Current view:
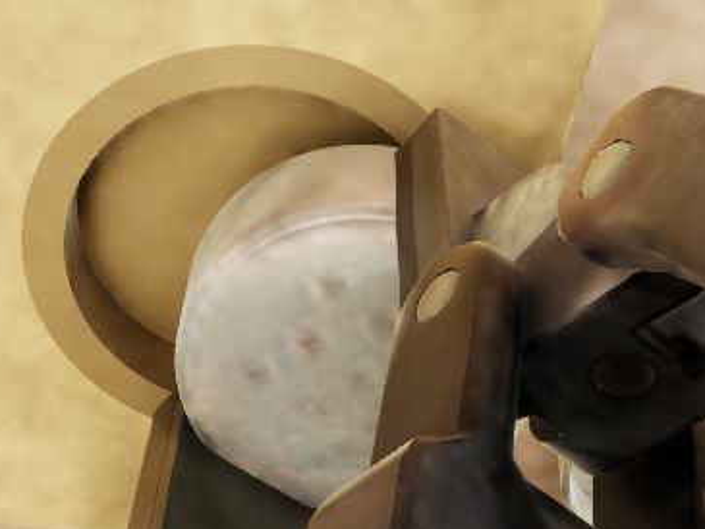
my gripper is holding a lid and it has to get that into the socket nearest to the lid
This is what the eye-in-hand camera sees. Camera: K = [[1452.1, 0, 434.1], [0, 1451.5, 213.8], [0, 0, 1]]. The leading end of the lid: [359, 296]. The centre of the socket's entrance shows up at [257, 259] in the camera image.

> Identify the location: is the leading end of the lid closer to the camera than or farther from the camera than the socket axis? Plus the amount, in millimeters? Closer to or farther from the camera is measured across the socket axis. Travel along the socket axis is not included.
2 mm farther

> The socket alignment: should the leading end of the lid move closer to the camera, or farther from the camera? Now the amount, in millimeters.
2 mm closer

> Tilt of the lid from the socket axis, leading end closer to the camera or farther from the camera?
farther

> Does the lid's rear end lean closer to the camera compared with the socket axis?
yes

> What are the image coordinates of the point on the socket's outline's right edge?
[450, 267]

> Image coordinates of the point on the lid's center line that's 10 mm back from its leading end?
[360, 343]

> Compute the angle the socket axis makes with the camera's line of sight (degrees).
33.6

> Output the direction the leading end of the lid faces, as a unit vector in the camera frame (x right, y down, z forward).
[-0.05, -0.48, 0.88]

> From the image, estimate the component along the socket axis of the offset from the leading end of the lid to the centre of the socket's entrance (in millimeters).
5

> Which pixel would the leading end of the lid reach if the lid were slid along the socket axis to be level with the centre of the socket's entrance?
[359, 274]
